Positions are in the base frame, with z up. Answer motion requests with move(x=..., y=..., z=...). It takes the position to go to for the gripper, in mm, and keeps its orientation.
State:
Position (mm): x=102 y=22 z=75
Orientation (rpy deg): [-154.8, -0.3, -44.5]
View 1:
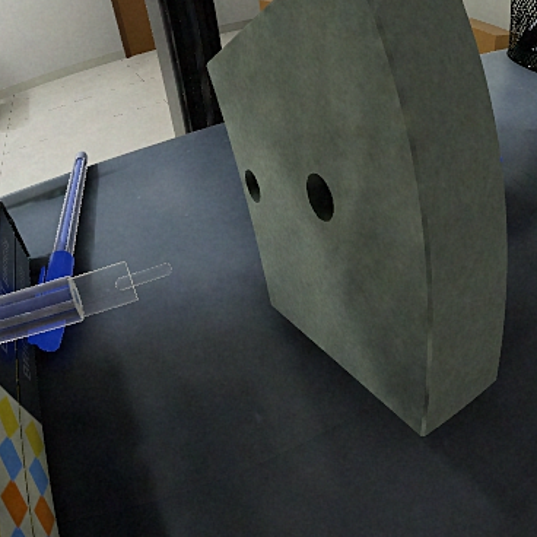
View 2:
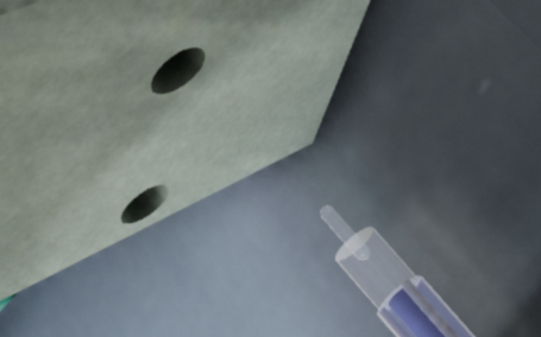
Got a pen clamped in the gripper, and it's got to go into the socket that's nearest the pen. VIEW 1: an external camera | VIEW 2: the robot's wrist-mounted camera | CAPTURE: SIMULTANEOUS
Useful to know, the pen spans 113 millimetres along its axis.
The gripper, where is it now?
x=102 y=22 z=75
